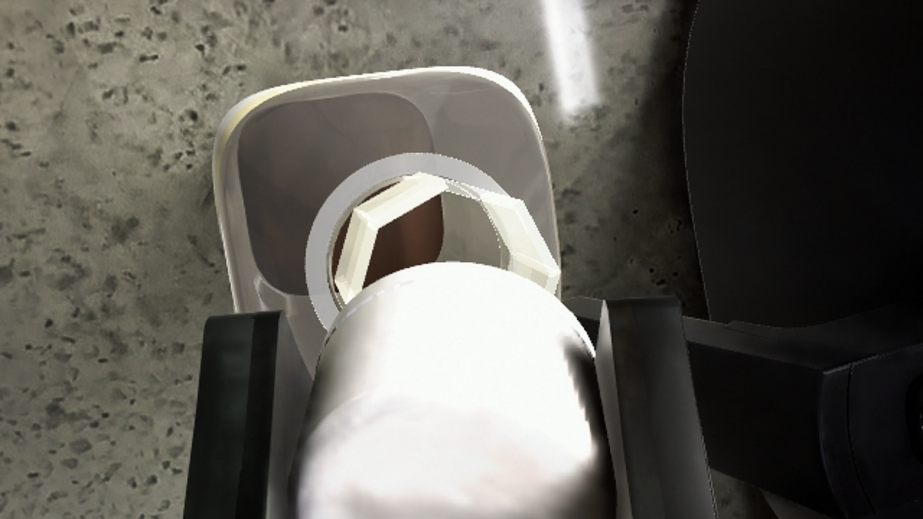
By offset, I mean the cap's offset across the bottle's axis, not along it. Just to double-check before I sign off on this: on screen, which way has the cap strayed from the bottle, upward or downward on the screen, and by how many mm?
Downward, 9 mm
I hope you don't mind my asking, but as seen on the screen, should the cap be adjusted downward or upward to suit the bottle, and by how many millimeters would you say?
Upward, 9 mm
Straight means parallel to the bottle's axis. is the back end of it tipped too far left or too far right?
left
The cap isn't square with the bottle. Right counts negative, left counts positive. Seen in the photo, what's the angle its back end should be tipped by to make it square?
-13°
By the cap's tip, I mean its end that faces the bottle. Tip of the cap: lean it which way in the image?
Left
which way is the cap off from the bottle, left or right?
left
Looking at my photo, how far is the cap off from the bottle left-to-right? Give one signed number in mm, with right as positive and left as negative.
-2 mm
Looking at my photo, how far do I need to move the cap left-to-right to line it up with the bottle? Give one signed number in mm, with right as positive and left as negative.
+2 mm
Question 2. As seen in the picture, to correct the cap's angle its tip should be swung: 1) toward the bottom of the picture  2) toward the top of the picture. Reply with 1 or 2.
1
